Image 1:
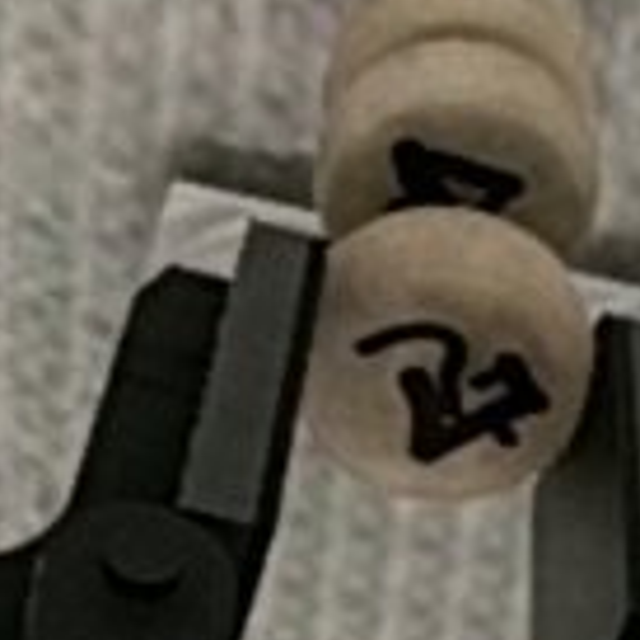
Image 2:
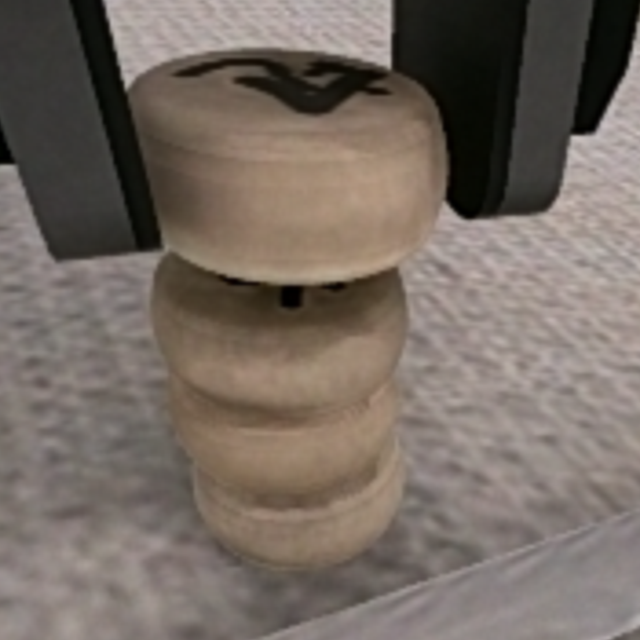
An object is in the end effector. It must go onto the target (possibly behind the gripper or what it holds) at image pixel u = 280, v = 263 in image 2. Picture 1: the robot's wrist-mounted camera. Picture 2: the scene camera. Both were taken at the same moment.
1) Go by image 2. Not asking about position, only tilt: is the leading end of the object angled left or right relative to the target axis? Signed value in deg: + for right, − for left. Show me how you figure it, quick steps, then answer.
Leading end at x=300, y=224
10 mm back along its center line: x=288, y=102
If it were straight, that would be at x=290, y=103
The difference has a component of 1.5 px left
At about 13.24 px/mm, that's 1.5 / 13.24 = 0.1 mm
Its tail end leans asin(0.1 / 10) = 1° that way, so its leading end points right
So: 1
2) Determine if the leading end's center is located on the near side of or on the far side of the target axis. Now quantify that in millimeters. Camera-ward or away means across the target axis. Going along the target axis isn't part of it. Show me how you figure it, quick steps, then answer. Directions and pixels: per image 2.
Image 2: leading end at x=300, y=224, target at x=280, y=263
Image 1: leading end at x=445, y=316, target at x=454, y=218
Let g be the gap along the axis, d the offset away from image 2's camera, and s the offset to the right in image 2
s ≈ 2.1 mm
In image 2 it looks 3.3 mm out along the axis: 0.88 g + 0.48 d - 0.01 s = 3.3
In image 1 it looks 8.4 mm out along the axis: 0.57 g - 0.75 d + 0.33 s = 8.4
Solving: g = 6.6 mm, d = -5.2 mm
So: 5.2 mm to the near side
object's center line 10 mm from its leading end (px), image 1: x=438, y=390
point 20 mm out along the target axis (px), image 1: x=442, y=363
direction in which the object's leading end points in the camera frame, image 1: [0.01, -0.57, 0.82]
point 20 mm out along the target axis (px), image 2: x=255, y=33
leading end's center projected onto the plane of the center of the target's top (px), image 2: x=305, y=290
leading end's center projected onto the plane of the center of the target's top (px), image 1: x=448, y=270
